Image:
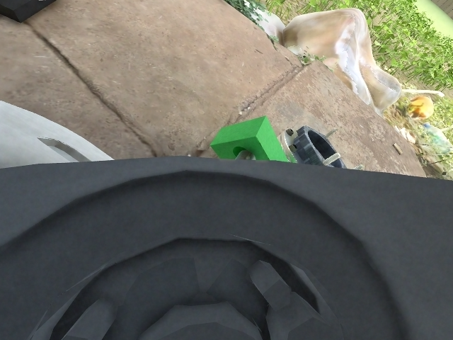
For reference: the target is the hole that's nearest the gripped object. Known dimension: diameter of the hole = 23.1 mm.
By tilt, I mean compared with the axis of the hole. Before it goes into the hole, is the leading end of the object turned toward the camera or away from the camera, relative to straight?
away
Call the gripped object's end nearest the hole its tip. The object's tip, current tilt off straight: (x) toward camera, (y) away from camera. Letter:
y
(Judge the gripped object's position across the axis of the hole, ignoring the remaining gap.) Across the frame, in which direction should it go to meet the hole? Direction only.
left
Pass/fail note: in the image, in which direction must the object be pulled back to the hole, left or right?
Left
